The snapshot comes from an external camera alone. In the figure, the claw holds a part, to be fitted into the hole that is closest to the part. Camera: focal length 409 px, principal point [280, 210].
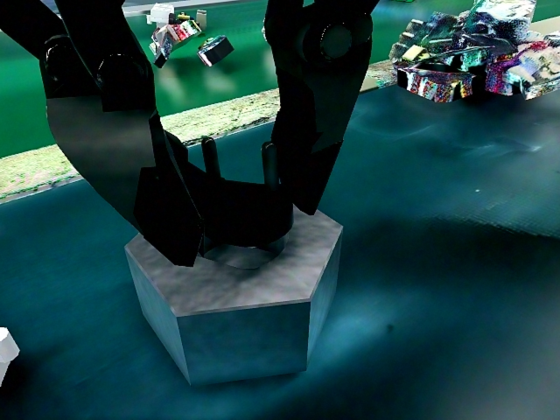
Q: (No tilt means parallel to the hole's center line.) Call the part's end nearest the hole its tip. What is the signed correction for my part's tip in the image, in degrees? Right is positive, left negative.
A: -3.6°
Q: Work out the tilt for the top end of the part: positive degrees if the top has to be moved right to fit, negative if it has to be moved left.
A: +3.6°
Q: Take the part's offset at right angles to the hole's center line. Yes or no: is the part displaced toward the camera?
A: Yes
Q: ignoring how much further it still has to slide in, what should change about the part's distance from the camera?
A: make it farther
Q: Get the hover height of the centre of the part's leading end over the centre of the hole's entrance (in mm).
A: 6.3 mm
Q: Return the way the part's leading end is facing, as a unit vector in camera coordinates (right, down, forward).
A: [0.07, 0.86, 0.50]
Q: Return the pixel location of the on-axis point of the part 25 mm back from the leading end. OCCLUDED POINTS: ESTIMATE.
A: [238, 149]
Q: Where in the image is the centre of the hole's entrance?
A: [237, 234]
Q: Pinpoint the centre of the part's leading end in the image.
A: [248, 224]
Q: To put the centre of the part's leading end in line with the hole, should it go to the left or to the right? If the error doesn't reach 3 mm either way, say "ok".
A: Left
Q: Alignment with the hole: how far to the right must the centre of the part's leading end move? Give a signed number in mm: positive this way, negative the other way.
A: -3.7
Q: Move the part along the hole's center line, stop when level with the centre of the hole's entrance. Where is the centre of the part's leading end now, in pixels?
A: [248, 240]
